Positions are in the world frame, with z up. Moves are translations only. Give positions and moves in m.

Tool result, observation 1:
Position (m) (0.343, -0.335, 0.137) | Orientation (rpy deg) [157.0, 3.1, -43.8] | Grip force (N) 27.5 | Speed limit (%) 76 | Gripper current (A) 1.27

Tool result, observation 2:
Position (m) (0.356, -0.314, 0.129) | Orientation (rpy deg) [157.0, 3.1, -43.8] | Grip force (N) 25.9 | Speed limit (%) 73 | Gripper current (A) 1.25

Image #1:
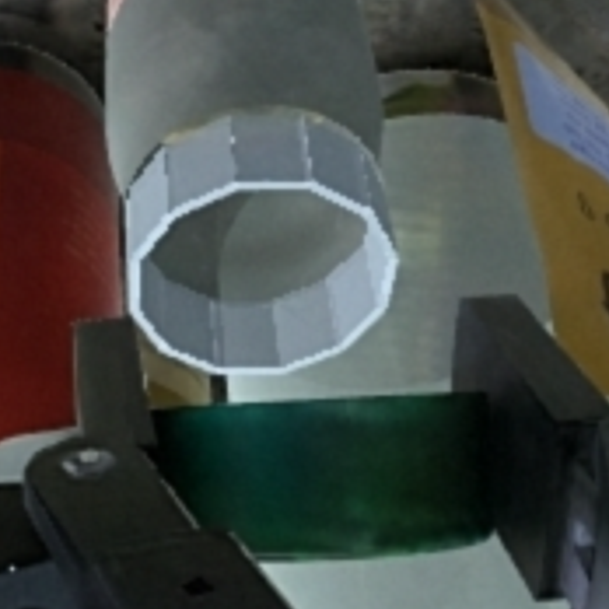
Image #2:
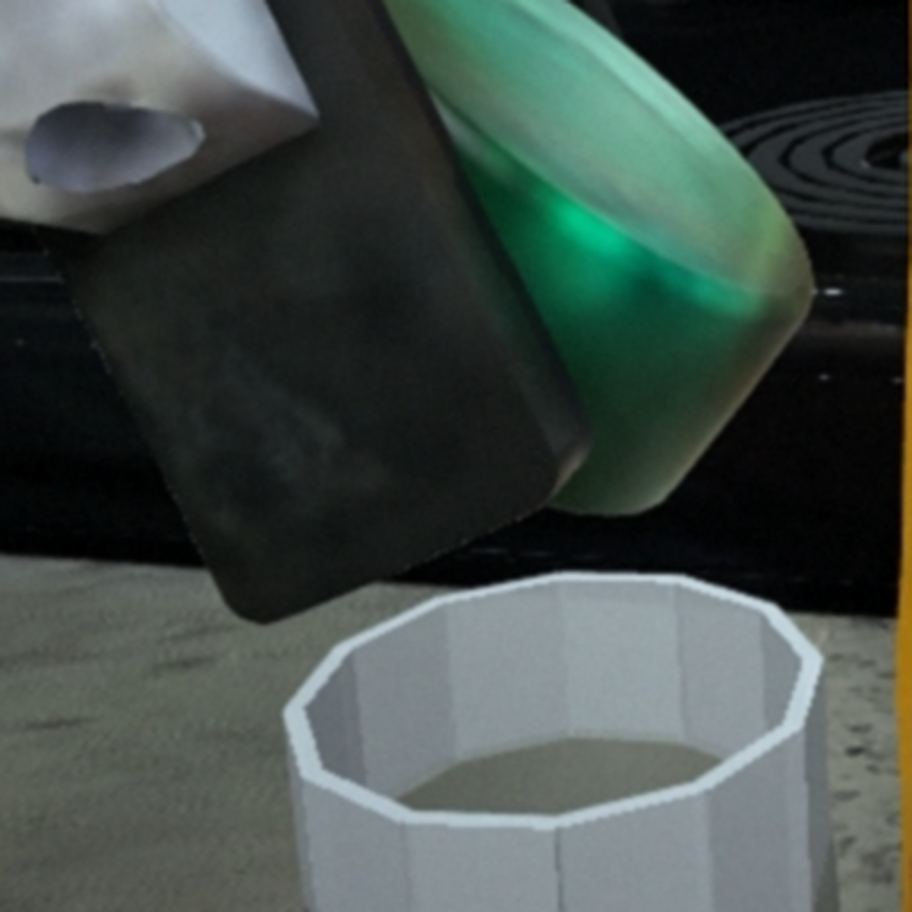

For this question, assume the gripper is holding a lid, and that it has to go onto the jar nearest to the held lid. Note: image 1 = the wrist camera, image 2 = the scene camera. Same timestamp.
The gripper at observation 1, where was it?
(0.343, -0.335, 0.137)

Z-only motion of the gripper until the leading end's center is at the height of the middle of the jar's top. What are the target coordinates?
(0.356, -0.314, 0.102)

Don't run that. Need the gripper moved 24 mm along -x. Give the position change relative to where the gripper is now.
(-0.024, 0.000, 0.000)
